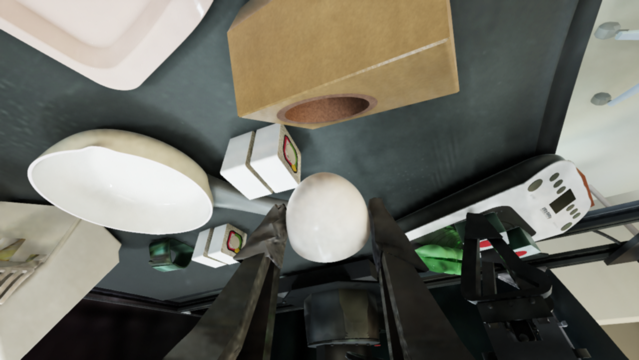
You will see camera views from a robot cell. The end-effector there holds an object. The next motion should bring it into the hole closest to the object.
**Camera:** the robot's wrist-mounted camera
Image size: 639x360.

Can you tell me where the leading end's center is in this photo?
x=319, y=177

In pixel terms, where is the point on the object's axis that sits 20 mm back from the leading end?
x=326, y=213

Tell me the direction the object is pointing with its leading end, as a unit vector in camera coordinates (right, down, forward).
[-0.15, -0.83, -0.53]

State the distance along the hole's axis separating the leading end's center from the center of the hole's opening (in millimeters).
29.4

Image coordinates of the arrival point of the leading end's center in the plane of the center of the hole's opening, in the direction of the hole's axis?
x=311, y=107

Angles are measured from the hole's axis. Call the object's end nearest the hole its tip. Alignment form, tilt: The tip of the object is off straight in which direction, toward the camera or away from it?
The tip is off straight by 30.8° toward the camera.

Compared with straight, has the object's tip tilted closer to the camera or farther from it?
Closer to the camera.

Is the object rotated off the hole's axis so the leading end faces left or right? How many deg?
1.8° left

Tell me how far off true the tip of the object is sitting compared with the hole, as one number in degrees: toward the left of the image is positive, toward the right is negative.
1.8°

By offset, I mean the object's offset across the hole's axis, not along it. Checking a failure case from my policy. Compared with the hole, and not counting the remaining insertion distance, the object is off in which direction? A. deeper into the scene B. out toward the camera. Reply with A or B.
B

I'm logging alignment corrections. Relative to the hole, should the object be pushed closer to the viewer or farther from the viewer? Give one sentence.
It should be pushed farther from the viewer.
